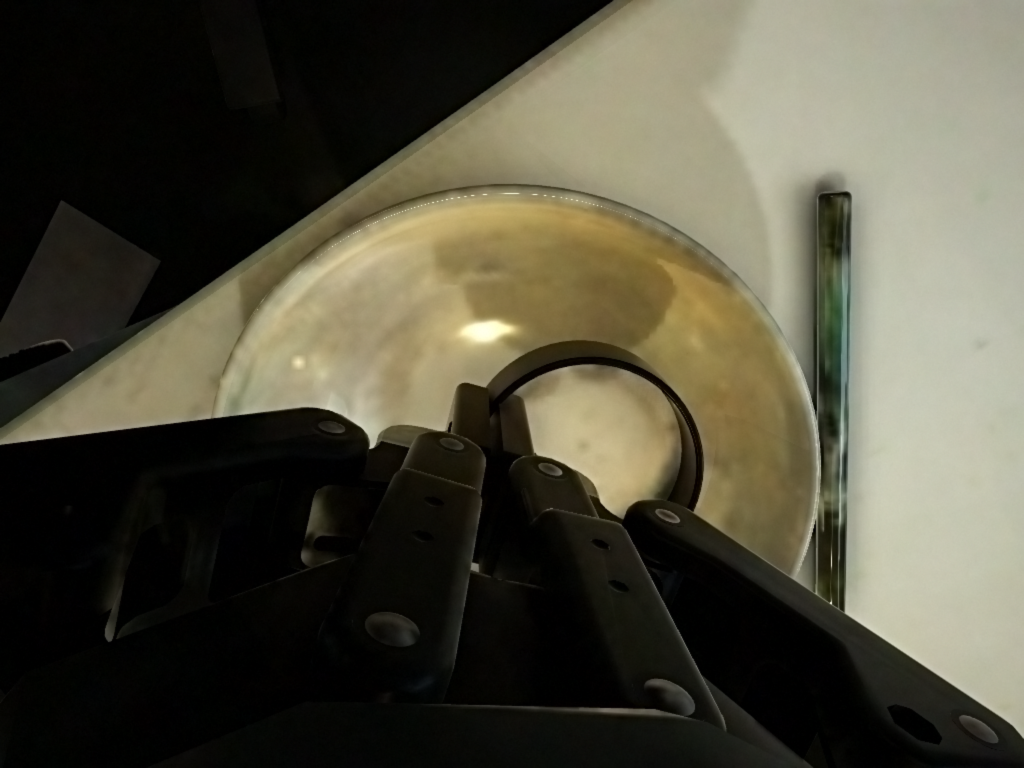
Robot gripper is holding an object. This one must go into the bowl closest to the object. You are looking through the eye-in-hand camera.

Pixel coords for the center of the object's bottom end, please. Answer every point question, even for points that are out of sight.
(575, 449)

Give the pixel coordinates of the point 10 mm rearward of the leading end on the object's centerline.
(582, 466)

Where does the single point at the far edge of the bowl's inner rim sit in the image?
(544, 735)

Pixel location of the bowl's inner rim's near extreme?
(465, 202)

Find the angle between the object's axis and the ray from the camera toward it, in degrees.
23°

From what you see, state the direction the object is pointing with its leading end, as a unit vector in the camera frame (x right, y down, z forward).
[-0.09, -0.29, 0.95]

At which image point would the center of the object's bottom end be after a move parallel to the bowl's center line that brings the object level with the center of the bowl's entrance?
(574, 446)

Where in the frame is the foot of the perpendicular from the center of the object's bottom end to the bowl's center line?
(509, 502)

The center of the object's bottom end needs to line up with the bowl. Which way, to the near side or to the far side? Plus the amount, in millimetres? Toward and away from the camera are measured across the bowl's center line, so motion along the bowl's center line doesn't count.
Far side, 11 mm

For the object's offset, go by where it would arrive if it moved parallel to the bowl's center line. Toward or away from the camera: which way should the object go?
Away from the camera

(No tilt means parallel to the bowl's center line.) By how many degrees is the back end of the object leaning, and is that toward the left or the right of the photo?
4°, toward the right.

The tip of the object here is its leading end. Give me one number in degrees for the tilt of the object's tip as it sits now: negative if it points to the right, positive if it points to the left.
+4°

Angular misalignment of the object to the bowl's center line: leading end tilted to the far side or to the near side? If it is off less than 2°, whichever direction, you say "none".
none

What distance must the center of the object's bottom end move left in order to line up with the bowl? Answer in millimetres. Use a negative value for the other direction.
16
